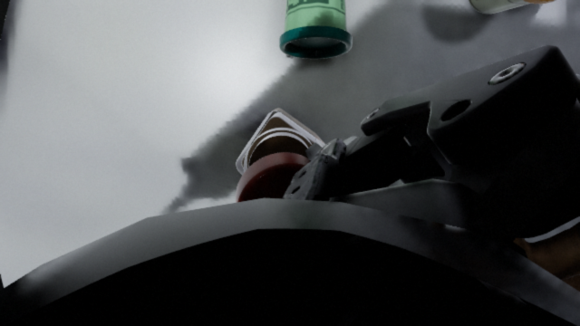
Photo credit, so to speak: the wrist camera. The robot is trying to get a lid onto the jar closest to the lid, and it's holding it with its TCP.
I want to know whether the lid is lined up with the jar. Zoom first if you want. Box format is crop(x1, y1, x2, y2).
crop(190, 90, 370, 270)
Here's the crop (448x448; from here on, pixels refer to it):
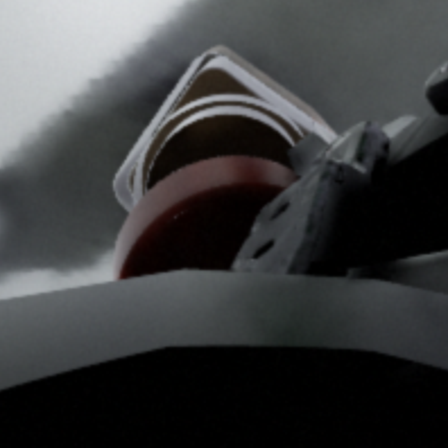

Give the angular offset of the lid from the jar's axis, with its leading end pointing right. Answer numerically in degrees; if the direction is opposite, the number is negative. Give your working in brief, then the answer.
Leading end at (228, 263)
10 mm back along its center line: (236, 288)
If it were straight, that would be at (227, 279)
The difference has a component of 9.7 px right
At about 5.56 px/mm, that's 9.7 / 5.56 = 1.7 mm
Its back end leans asin(1.7 / 10) = 10° that way, so its leading end points left
Answer: -10

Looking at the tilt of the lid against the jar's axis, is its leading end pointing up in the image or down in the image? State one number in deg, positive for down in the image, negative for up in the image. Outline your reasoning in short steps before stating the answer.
Leading end at (228, 263)
10 mm back along its center line: (236, 288)
If it were straight, that would be at (227, 279)
The difference has a component of 9.3 px down in the image
At about 5.28 px/mm, that's 9.3 / 5.28 = 1.8 mm
Its back end leans asin(1.8 / 10) = 10° that way, so its leading end points up in the image
Answer: -10

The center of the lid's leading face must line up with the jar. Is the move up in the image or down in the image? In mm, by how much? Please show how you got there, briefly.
Leading end at (228, 263), jar at (227, 195)
Gap along the axis ≈ 8.1 mm
Pushed straight on, it lands at (229, 251)
Its miss has a component of 56.1 px down in the image
Scale that way ≈ 4.81 px/mm
Offset = 56.1 / 4.81 = 11.7 mm
Answer: Up, 11.7 mm

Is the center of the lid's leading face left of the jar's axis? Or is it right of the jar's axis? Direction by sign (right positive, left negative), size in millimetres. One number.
+0.3

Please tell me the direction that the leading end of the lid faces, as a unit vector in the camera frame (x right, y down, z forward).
[-0.18, -0.36, 0.92]
